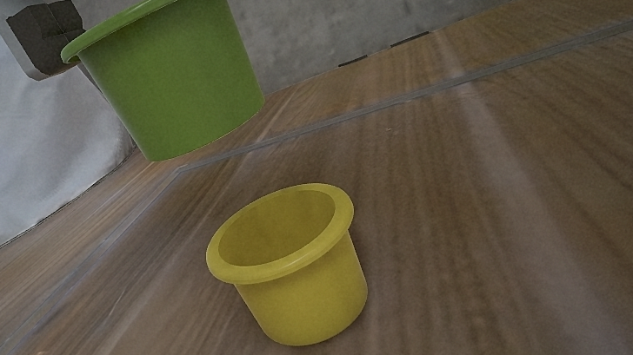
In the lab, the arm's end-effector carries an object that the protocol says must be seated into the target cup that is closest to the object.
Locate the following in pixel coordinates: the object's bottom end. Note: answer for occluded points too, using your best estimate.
(205,128)
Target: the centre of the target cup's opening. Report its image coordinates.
(274,223)
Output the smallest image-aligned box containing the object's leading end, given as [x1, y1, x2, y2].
[147, 97, 265, 162]
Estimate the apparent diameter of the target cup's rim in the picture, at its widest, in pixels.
126
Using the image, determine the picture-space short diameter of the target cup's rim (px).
58
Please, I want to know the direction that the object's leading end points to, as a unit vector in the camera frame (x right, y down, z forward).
[0.43, 0.86, 0.29]
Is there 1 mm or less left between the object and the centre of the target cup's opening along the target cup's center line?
No
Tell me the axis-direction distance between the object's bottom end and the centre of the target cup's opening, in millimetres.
44
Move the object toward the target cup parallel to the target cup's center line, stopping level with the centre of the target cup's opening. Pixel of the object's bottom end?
(264,245)
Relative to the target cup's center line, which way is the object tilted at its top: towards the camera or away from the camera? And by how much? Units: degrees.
1 degree towards
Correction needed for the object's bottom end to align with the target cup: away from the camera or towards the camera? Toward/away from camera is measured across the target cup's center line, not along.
Away
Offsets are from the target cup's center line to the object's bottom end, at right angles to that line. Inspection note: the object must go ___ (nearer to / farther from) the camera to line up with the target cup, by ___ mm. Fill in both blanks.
Farther from, 11 mm
